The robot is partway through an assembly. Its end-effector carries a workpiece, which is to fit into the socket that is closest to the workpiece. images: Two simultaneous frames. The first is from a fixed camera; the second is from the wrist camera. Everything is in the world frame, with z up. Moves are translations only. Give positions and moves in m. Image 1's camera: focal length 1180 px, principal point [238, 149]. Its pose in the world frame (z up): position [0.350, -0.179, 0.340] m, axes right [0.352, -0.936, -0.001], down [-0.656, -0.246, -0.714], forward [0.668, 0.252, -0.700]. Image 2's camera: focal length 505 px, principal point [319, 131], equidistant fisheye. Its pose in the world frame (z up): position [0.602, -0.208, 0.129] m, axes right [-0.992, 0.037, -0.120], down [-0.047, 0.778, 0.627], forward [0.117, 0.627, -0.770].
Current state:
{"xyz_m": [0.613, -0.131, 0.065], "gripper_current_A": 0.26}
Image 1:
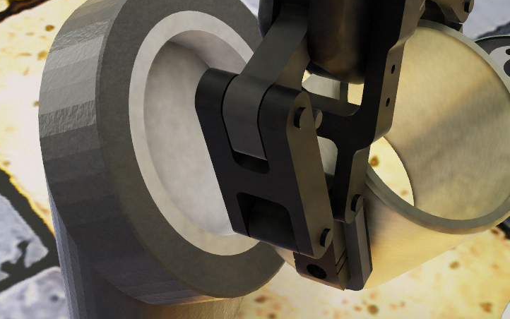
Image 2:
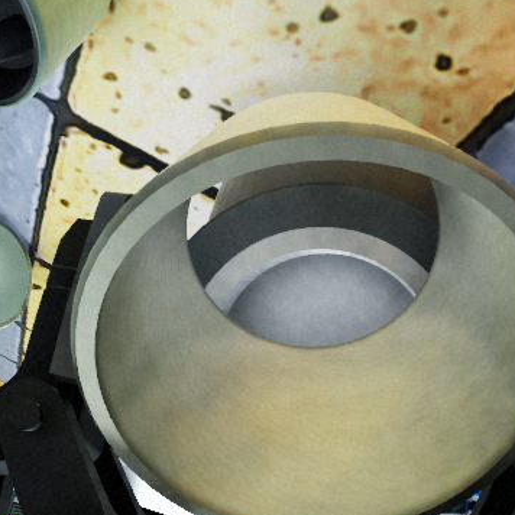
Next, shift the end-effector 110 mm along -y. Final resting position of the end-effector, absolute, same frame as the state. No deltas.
[0.613, -0.241, 0.065]

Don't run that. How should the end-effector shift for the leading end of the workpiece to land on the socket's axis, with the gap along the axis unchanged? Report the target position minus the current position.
[-0.002, 0.019, 0.029]
